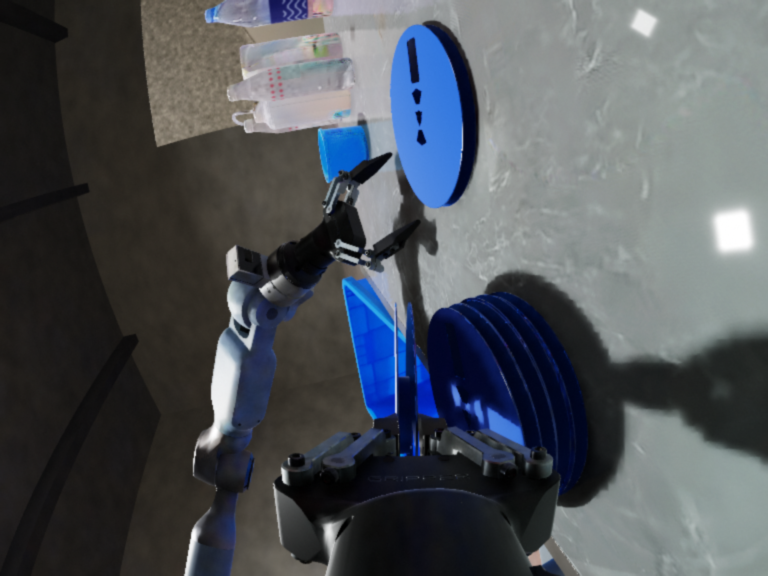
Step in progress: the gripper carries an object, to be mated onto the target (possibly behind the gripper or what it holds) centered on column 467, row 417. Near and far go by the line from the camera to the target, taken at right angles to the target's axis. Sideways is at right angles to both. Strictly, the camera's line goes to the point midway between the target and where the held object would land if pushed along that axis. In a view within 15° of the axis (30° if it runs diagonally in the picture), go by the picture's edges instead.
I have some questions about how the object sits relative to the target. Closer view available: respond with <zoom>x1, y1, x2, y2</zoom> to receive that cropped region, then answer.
<zoom>270, 170, 650, 550</zoom>
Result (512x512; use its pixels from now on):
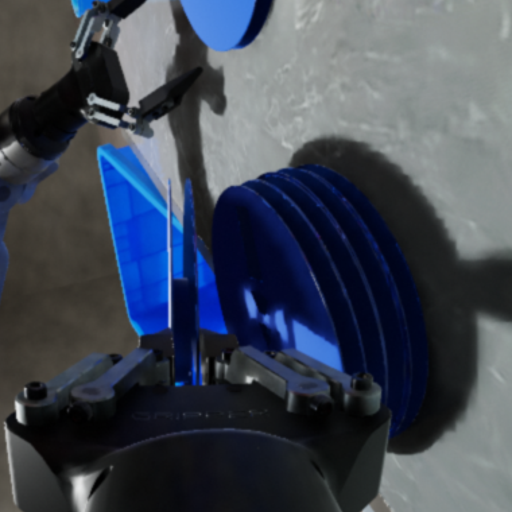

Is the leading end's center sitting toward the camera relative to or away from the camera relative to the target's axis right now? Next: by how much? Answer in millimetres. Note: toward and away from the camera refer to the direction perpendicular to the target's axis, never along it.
Unclear from this view: probably between 6 mm away and 17 mm away. I'd look again from closer, or from another side.

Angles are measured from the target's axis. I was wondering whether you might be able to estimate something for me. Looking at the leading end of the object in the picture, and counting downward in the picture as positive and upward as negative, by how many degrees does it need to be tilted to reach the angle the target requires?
-16°

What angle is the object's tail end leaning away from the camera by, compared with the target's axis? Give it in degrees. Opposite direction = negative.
7

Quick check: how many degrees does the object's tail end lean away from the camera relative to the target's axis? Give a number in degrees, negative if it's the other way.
7

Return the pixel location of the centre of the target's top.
(266, 334)

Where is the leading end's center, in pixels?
(189, 330)

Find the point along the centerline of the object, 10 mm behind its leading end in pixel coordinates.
(172, 330)

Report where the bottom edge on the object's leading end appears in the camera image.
(190, 477)

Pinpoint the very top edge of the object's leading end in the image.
(186, 185)

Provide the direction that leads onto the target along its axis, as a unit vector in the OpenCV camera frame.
[0.96, -0.22, 0.19]

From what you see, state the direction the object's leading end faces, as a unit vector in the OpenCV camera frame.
[1.00, -0.01, -0.02]

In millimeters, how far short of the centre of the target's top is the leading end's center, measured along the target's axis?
41 mm

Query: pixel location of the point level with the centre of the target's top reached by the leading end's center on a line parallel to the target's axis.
(253, 310)

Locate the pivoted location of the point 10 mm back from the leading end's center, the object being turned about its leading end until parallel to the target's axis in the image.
(173, 334)
